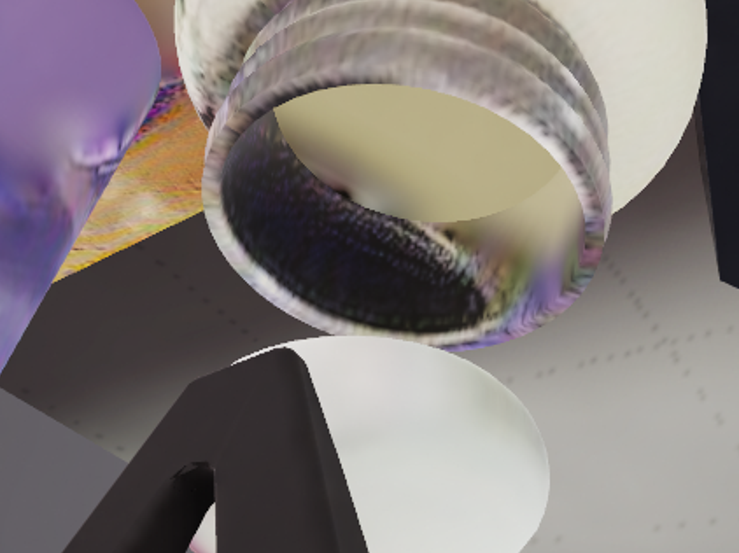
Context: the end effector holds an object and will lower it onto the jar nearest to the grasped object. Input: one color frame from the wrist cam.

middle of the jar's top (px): [397, 236]
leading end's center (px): [358, 435]
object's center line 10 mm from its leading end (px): [355, 501]
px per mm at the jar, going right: 8.5
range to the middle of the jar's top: 9.0 cm
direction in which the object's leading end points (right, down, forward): [0.00, -0.68, 0.73]
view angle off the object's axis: 56°
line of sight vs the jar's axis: 48°
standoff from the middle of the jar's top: 10 mm
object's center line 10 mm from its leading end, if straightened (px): [344, 503]
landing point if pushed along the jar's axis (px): [370, 374]

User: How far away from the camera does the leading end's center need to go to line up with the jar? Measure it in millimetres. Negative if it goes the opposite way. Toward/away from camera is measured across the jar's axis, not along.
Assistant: -31

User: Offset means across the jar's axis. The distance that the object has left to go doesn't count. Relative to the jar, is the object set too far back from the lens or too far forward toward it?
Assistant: Too far back from the lens, 31 mm.

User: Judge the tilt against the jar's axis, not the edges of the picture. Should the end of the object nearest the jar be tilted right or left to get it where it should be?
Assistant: right

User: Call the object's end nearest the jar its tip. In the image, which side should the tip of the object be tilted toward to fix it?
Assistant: Right

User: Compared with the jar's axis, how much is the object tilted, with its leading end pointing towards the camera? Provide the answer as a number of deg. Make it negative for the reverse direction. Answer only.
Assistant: -7

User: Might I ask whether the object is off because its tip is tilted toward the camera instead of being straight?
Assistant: No
